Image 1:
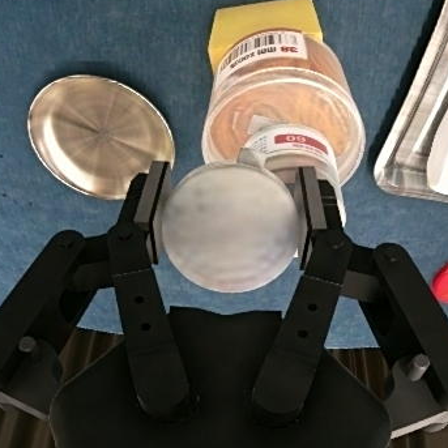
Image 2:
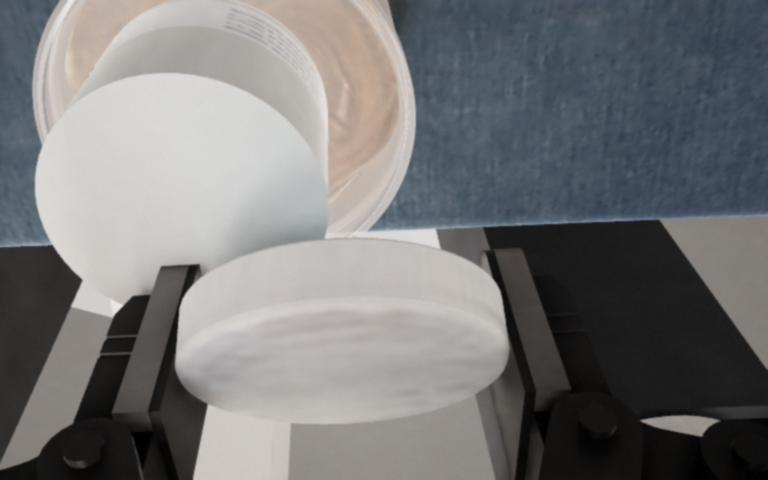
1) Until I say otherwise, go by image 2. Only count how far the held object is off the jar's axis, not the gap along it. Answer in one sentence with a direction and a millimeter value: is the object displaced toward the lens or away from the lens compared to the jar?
It is displaced 8 mm away from the lens.

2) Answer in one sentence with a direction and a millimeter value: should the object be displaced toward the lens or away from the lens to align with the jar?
It should be displaced 8 mm toward the lens.

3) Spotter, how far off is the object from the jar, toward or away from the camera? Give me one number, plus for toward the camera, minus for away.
-8 mm

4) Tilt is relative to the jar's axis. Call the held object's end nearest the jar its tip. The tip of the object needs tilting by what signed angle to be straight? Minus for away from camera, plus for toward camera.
-27°

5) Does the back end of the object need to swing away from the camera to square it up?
No

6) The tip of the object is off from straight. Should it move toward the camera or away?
away

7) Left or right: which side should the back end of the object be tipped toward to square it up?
Left

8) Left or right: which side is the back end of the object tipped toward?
Right

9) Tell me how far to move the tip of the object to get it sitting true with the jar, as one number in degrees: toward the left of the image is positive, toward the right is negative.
-5°

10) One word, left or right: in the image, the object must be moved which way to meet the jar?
left

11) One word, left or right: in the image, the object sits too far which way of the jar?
right
